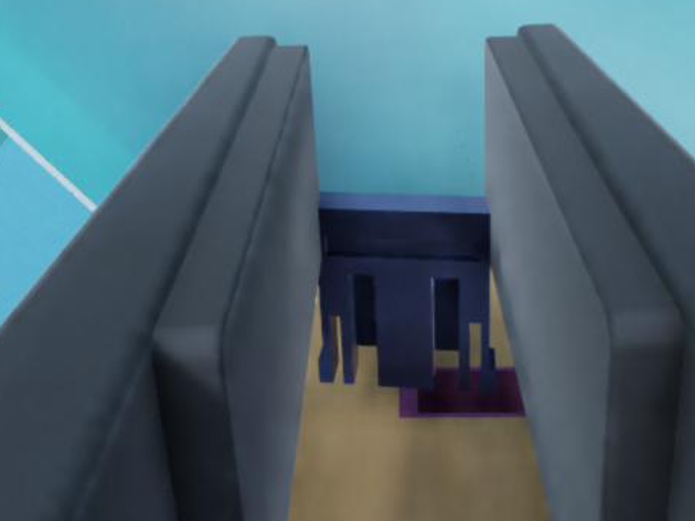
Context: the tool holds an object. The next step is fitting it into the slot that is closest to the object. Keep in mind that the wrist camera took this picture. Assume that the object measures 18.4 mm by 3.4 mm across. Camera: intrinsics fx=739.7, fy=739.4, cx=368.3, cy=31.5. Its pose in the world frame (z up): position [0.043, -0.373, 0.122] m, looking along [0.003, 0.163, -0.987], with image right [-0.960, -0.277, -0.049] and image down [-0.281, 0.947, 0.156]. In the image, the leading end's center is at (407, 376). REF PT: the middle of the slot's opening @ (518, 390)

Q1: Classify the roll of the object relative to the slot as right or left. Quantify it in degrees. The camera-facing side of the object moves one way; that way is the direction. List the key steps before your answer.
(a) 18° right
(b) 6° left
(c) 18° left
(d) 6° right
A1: Across its leading end, its midline runs from (322, 370) to (494, 381)
Matched to the slot, that would run from (321, 377) to (494, 375)
So it's rolled about 6° left
So: b
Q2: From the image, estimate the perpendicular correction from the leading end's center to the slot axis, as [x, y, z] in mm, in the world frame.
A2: [-11.7, -3.8, -3.5]
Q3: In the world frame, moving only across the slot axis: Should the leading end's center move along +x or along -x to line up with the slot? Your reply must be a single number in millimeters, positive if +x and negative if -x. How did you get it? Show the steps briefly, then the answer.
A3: Move right ≈ 12.0 mm, along [-0.95, -0.31, 0.07]
Move to the far side ≈ 4.4 mm, along [-0.06, -0.02, -1.00]
x: 12.0 × -0.95 + 4.4 × -0.06 = -11.7 mm
So: -11.7
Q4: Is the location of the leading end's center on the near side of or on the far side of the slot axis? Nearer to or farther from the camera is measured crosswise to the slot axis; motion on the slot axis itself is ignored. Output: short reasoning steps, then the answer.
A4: Leading end at (407, 376), slot at (518, 390)
Gap along the axis ≈ 4.1 mm
Pushed straight in, it lands at (408, 411)
Its miss has a component of 25.8 px to the near side
Scale that way ≈ 5.9 px/mm
Offset = 25.8 / 5.9 = 4.4 mm
So: near side
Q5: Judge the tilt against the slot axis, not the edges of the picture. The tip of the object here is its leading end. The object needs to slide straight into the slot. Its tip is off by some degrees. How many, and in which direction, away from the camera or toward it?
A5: 7 degrees, away from the camera.
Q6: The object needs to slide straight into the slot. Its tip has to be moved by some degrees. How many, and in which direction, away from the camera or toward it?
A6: 7 degrees, toward the camera.
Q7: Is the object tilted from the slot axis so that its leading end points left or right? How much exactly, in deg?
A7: 0°
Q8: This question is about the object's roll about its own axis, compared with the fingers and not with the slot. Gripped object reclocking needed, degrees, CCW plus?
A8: +7°
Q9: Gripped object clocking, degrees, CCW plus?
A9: -7°
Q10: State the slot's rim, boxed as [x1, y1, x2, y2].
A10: [416, 369, 631, 413]
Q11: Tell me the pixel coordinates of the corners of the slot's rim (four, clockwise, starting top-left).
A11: (416, 370), (611, 369), (631, 412), (418, 413)
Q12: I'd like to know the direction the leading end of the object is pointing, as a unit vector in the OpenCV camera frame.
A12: [0.04, 0.96, 0.27]
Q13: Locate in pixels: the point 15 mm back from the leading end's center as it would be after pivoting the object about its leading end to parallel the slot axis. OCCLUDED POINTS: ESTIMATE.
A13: (403, 243)
